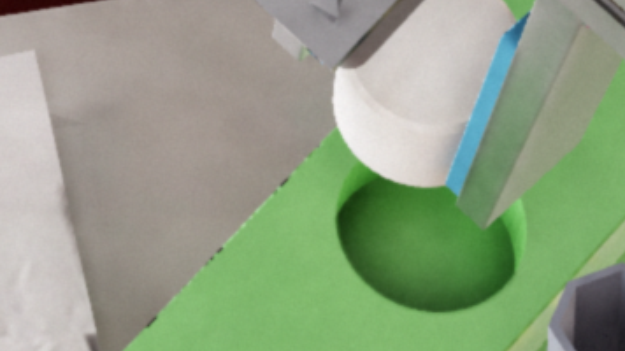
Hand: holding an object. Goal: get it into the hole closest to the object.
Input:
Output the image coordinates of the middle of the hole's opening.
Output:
x=431, y=223

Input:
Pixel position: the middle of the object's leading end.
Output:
x=421, y=104

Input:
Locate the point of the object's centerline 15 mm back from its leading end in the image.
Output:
x=428, y=67

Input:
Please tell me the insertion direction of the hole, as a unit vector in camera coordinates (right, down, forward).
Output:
[-0.12, 0.38, 0.92]

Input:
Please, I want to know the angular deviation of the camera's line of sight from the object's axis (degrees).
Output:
22

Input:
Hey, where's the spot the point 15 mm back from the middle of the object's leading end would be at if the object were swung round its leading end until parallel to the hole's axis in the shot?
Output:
x=432, y=61

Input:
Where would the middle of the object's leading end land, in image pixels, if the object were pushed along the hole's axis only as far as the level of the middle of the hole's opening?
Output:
x=399, y=189

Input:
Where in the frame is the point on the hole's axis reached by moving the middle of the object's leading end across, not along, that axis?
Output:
x=455, y=139

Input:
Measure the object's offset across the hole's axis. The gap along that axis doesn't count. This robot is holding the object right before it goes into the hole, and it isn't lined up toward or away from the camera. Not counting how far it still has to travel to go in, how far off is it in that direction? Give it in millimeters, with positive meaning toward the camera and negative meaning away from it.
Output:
-4.3 mm

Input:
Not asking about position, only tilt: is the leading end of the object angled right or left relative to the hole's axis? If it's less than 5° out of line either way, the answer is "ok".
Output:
ok

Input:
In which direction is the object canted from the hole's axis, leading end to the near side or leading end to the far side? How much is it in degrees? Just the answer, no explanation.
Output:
4° to the far side

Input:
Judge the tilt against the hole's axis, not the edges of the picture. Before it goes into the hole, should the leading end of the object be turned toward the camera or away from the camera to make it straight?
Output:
toward

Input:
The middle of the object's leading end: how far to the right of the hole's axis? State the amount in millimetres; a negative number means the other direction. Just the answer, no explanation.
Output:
-6.4

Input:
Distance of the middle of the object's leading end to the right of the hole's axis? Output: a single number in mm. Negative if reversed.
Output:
-6.4
